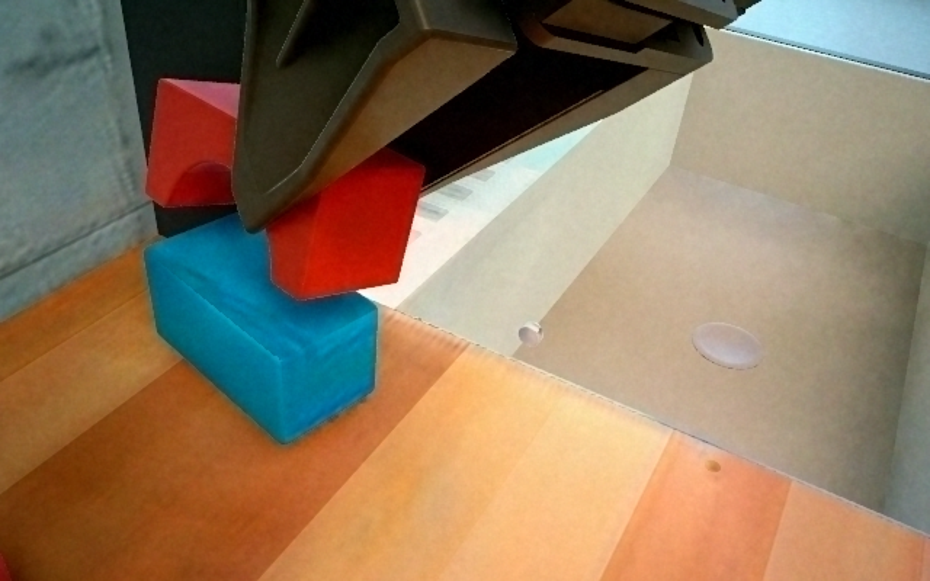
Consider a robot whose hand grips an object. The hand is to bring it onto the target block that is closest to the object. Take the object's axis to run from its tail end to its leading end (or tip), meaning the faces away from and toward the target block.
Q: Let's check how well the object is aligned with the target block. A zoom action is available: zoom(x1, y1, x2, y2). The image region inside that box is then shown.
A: zoom(110, 100, 550, 540)
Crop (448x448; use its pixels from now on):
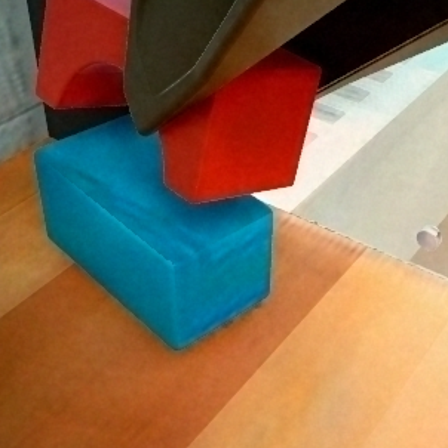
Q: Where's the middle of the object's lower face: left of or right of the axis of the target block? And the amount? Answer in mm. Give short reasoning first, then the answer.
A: Leading end at x=161, y=141, target block at x=149, y=176
Gap along the axis ≈ 9.7 mm
Pushed straight on, it lands at x=163, y=174
Its miss has a component of 13.3 px right
Scale that way ≈ 4.31 px/mm
Offset = 13.3 / 4.31 = 3.1 mm
Final answer: right, 3.1 mm
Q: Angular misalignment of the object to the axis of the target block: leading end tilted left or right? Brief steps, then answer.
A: Leading end at x=161, y=141
10 mm back along its center line: x=168, y=101
If it were straight, that would be at x=158, y=103
The difference has a component of 10.4 px right
At about 4.52 px/mm, that's 10.4 / 4.52 = 2.3 mm
Its tail end leans asin(2.3 / 10) = 13° that way, so its leading end points left
Final answer: left
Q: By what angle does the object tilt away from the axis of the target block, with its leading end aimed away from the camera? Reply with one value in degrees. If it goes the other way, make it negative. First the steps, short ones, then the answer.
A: If it were straight, the object would be seen about 57° from end-on
It's seen about 69° from end-on
Its tail end leans 69 - 57 = 12° farther from the camera, so its leading end points closer to the camera
Final answer: -12
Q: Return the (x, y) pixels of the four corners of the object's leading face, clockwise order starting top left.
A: x=33, y=95, x=137, y=91, x=294, y=188, x=192, y=206
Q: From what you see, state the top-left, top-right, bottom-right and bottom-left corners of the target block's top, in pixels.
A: x=29, y=148, x=132, y=108, x=276, y=207, x=171, y=263
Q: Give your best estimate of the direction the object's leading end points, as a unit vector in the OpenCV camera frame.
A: [-0.26, 0.89, 0.36]
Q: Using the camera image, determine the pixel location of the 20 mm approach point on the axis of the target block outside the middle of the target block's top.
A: x=144, y=104
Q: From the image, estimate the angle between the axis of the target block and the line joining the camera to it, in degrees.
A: 55°
